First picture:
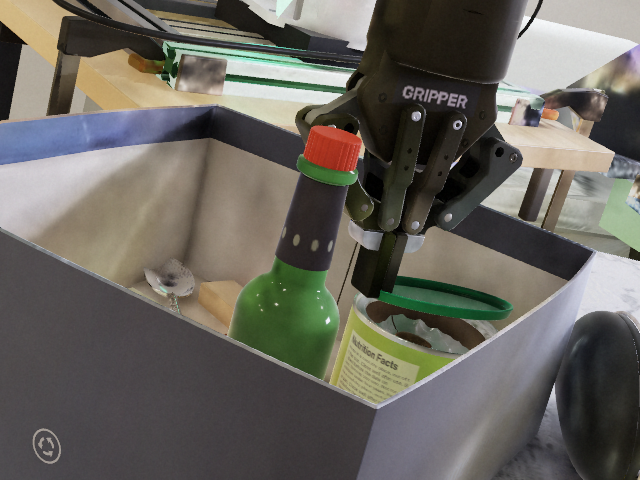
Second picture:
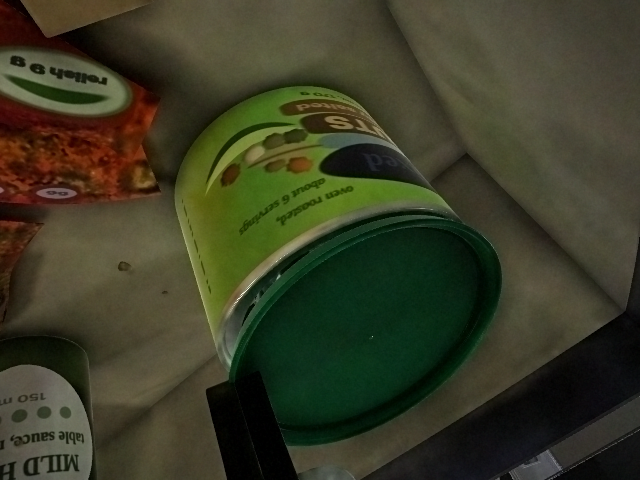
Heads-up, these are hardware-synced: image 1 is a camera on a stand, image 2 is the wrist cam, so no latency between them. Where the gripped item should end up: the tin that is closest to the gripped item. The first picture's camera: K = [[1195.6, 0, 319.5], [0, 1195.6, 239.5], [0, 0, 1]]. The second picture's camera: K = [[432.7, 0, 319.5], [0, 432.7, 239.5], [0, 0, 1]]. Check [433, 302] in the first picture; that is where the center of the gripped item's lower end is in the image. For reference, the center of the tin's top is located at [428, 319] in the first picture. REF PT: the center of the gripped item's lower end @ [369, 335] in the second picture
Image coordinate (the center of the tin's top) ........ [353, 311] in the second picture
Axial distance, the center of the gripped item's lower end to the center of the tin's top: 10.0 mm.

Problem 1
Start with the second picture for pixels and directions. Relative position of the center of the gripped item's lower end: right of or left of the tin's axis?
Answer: right
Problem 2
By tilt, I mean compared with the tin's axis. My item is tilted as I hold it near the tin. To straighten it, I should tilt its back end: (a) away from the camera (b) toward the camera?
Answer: a
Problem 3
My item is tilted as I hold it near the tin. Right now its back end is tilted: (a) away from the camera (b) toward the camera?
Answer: b
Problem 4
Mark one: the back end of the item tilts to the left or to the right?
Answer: right
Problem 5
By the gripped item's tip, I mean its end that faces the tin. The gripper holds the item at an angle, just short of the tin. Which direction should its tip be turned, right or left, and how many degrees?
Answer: Right, 5 degrees
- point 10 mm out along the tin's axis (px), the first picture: [433, 302]
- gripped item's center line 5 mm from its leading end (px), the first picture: [434, 293]
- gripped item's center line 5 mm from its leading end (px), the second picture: [377, 347]
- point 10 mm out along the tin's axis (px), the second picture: [367, 337]
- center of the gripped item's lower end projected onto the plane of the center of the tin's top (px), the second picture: [354, 308]
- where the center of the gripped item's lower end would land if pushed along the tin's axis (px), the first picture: [428, 318]
